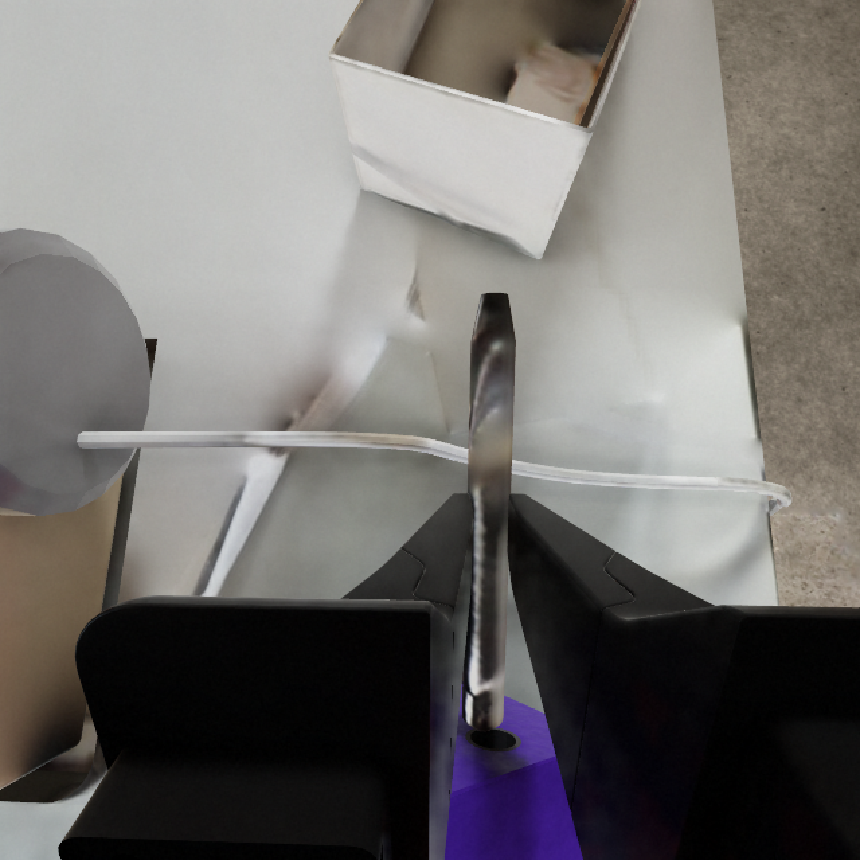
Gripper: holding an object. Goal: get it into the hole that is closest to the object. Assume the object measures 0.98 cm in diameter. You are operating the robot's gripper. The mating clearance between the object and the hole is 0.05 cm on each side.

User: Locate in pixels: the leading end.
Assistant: (482, 722)
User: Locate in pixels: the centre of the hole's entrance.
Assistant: (493, 738)
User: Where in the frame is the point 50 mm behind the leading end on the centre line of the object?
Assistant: (488, 520)
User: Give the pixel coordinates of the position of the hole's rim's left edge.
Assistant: (470, 736)
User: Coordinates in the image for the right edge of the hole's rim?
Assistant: (516, 740)
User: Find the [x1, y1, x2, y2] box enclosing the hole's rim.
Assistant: [470, 728, 515, 749]
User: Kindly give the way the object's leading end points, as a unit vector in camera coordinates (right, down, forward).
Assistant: [-0.02, 0.99, 0.10]
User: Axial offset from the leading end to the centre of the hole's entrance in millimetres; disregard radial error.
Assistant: 3 mm
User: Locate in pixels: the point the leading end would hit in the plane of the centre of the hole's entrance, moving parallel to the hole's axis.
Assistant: (481, 736)
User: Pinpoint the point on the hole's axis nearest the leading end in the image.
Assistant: (493, 724)
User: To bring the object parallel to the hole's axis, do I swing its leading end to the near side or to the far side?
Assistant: Near side
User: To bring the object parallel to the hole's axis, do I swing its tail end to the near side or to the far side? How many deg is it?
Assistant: Far side, 17°
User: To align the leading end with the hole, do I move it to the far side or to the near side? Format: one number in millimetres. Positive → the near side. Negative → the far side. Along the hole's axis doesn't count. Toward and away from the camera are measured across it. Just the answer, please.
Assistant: 1
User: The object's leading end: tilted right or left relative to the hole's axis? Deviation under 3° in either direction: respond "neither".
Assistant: neither
